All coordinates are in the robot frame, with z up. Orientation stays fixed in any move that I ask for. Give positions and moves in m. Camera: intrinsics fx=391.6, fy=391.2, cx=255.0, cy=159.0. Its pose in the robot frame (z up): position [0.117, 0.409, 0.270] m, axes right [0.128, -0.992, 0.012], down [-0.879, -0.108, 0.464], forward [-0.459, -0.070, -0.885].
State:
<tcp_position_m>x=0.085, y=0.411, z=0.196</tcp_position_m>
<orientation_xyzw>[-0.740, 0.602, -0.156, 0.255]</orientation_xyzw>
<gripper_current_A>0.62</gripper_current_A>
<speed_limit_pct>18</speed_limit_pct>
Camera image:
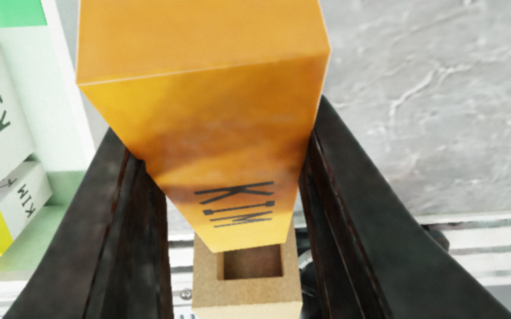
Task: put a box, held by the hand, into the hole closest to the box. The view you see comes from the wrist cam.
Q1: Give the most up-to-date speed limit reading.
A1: 18%
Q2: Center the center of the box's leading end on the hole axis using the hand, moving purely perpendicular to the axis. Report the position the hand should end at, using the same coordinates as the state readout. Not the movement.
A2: x=0.084, y=0.410, z=0.197
